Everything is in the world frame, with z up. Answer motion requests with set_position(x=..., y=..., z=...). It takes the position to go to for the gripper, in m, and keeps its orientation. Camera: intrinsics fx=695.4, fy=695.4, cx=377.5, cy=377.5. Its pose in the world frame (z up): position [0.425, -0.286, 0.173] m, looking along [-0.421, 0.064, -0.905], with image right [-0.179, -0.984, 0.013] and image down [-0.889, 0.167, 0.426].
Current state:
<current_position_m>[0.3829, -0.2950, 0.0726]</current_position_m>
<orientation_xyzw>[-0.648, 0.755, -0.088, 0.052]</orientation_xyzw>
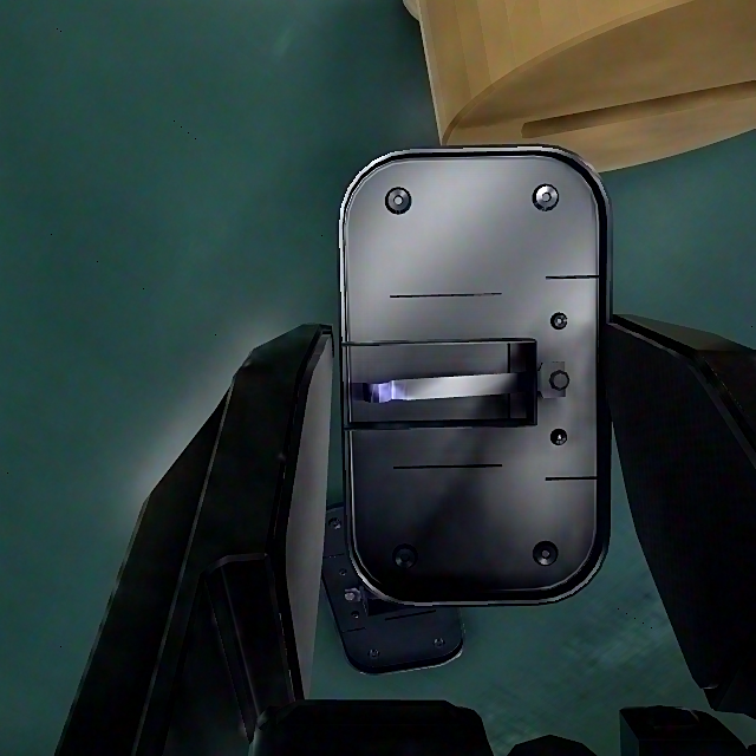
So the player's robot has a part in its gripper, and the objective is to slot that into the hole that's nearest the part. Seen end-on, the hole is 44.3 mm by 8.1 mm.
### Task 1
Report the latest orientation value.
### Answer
[-0.648, 0.755, -0.088, 0.052]

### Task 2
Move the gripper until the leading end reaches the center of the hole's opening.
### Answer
set_position(x=0.3824, y=-0.3261, z=0.0631)
